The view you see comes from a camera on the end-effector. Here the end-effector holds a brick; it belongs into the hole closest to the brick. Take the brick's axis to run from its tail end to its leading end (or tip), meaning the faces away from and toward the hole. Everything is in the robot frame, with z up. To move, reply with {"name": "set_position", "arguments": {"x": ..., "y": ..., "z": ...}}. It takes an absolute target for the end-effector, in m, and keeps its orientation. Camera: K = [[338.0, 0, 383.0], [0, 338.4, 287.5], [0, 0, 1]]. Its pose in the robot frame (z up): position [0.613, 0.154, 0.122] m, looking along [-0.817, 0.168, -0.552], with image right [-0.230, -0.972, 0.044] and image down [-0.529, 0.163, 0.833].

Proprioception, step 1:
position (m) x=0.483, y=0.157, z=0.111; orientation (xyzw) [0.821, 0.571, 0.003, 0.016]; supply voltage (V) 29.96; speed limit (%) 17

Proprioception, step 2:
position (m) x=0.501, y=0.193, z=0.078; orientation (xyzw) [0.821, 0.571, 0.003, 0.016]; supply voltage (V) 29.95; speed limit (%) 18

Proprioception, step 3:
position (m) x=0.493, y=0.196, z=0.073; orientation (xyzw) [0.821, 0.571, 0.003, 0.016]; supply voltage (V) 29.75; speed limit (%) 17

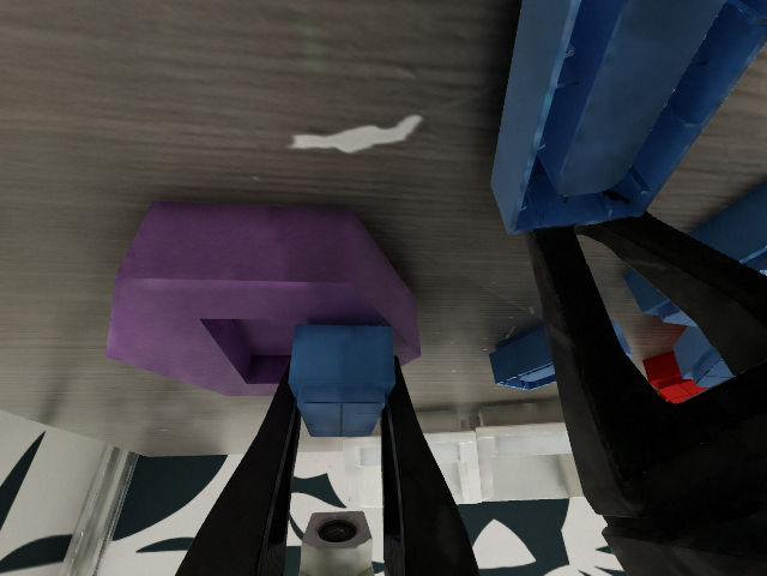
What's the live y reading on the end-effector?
0.196 m

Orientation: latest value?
[0.821, 0.571, 0.003, 0.016]

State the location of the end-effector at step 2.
x=0.501, y=0.193, z=0.078

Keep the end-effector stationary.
{"name": "set_position", "arguments": {"x": 0.493, "y": 0.196, "z": 0.073}}
